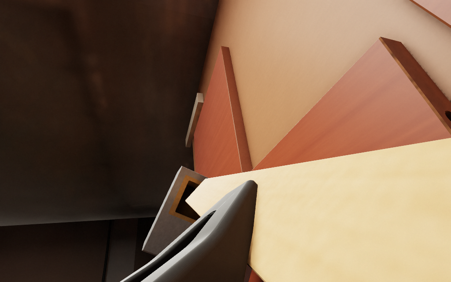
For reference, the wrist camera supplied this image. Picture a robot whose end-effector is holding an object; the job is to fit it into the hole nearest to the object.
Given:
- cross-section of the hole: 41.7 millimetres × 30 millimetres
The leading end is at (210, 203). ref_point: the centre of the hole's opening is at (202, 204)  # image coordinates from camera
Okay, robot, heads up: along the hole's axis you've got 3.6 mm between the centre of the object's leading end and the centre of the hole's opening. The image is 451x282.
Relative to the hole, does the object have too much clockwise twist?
Yes.
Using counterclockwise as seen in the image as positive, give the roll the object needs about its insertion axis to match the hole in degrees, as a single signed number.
20
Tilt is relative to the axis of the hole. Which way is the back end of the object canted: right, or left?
It's canted left.
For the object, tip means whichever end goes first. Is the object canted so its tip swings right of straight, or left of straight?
Right
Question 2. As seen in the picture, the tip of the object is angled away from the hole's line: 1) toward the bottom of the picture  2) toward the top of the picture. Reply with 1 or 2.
2
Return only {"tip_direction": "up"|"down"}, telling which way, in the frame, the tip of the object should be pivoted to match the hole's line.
{"tip_direction": "down"}
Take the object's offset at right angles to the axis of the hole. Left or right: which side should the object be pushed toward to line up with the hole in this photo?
left
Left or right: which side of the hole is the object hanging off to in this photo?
right
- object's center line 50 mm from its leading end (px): (223, 209)
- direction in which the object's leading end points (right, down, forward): [-0.25, 0.19, 0.95]
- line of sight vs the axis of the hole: 12°
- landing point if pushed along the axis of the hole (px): (209, 203)
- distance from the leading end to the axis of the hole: 6 mm
